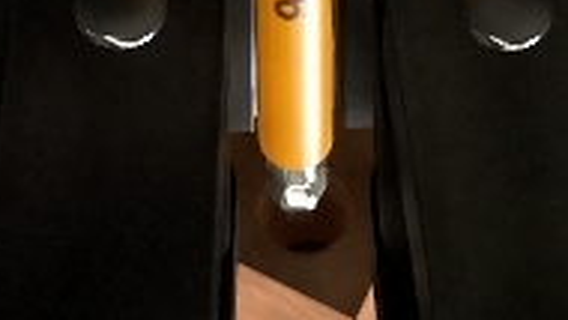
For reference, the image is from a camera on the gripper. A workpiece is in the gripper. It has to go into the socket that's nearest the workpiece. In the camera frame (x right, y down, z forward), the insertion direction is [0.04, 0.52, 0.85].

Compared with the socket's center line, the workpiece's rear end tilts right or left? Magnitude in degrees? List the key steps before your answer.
Leading end at [296, 191]
30 mm back along its center line: [294, 44]
If it were straight, that would be at [290, 80]
The difference has a component of 5.5 px right
At about 10.53 px/mm, that's 5.5 / 10.53 = 0.5 mm
Its rear end leans asin(0.5 / 30) = 1° that way, so its leading end points left
Answer: Right, 1°
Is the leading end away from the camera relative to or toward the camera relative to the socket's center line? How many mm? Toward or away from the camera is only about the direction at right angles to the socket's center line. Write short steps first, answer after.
Leading end at [296, 191], socket at [304, 207]
Gap along the axis ≈ 10.4 mm
Pushed straight in, it lands at [298, 223]
Its miss has a component of 15.5 px toward the camera
Scale that way ≈ 8.64 px/mm
Offset = 15.5 / 8.64 = 1.8 mm
Answer: Toward, 1.8 mm
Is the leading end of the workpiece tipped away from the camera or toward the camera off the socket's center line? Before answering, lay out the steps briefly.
If it were straight, the workpiece would be seen about 20° from end-on
It's seen about 27° from end-on
Its rear end leans 27 - 20 = 7° away from the camera, so its leading end points toward the camera
Answer: Toward
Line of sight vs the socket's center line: 19°
